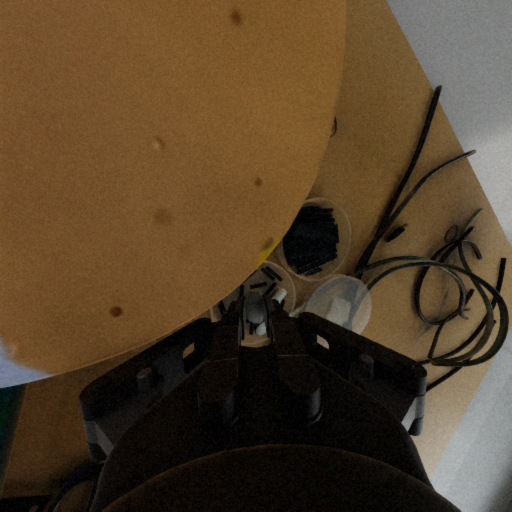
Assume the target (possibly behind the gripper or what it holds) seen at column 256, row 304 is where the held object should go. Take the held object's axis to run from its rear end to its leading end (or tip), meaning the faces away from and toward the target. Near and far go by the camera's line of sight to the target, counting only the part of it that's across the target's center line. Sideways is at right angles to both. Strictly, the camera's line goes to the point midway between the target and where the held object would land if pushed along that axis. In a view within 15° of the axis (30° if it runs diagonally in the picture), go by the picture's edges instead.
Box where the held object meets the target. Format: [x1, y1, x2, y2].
[170, 220, 320, 370]
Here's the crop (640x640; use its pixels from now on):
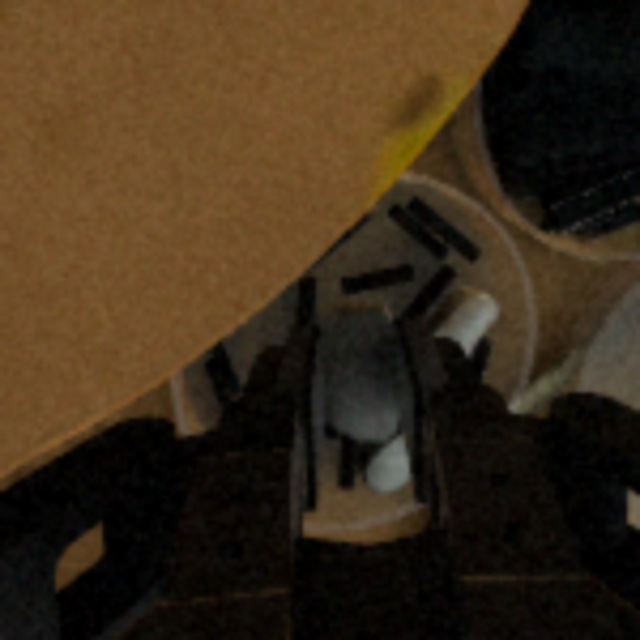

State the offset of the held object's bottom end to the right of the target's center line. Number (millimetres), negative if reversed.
-2.9

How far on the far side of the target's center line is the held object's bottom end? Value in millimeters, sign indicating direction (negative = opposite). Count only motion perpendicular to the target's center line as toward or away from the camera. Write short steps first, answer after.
Leading end at (358, 363), target at (370, 358)
Gap along the axis ≈ 3.4 mm
Pushed straight in, it lands at (354, 357)
Its miss has a component of 10.4 px to the near side
Scale that way ≈ 3.67 px/mm
Offset = 10.4 / 3.67 = 2.8 mm
Answer: -2.8

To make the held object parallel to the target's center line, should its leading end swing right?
No

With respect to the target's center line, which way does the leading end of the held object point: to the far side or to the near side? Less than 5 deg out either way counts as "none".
Far side

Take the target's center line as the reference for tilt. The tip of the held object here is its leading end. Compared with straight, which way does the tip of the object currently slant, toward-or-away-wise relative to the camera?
Away from the camera
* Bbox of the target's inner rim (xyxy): [180, 180, 531, 526]
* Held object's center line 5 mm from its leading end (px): (359, 372)
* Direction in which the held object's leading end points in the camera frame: [-0.03, -0.09, 1.00]
